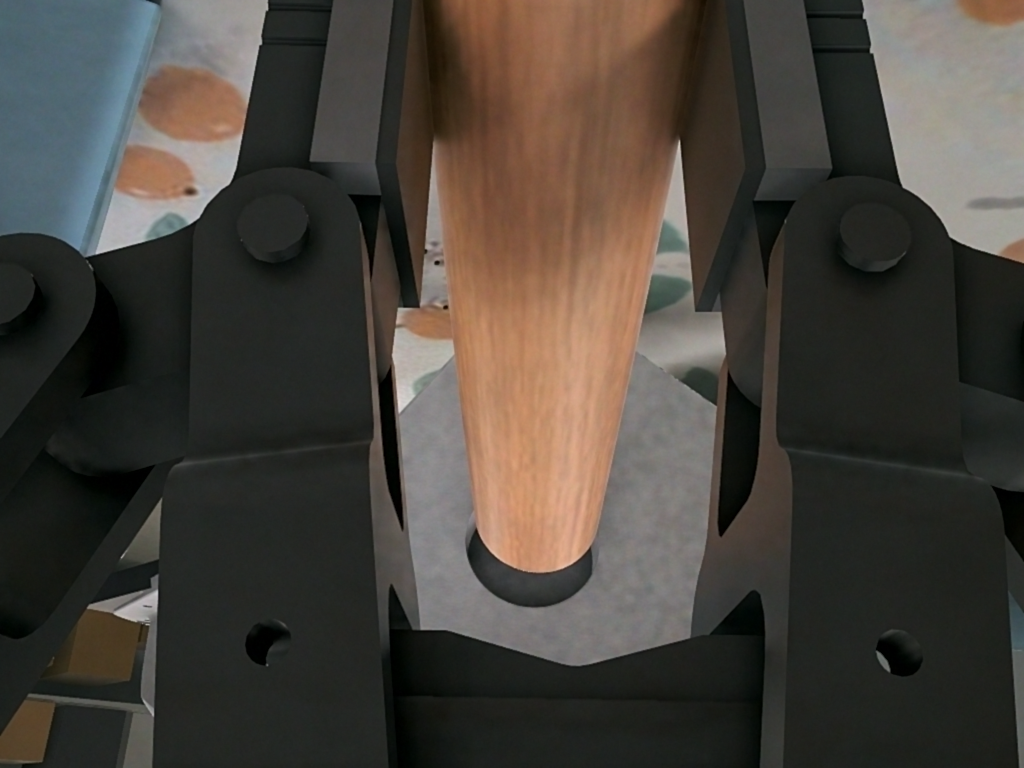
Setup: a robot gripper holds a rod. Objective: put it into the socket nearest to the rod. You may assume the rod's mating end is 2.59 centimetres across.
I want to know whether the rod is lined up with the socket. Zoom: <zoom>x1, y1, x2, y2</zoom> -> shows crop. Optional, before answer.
<zoom>290, 270, 740, 720</zoom>
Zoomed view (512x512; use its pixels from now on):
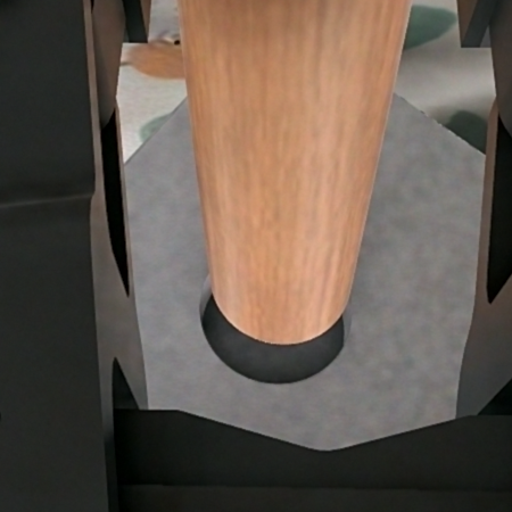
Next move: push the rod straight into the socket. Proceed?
Not yet. Tilt the rod's tail end 2° to the right and 7° nearer to the camera, pivoting on its leading end. Then slide it straight in.
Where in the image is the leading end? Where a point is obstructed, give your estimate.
(280,278)
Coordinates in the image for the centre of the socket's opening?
(276,308)
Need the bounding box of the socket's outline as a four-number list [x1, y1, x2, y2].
[200, 236, 352, 383]
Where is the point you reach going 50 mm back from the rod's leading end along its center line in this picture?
(288,133)
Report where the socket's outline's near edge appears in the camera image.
(264,384)
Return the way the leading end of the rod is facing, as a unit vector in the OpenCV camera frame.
[0.00, 0.53, 0.85]
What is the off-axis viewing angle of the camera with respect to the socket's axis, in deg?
16°
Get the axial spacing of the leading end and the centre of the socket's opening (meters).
0.021 m
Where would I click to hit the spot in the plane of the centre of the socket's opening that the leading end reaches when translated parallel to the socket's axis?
(276,309)
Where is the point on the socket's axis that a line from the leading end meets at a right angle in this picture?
(280,276)
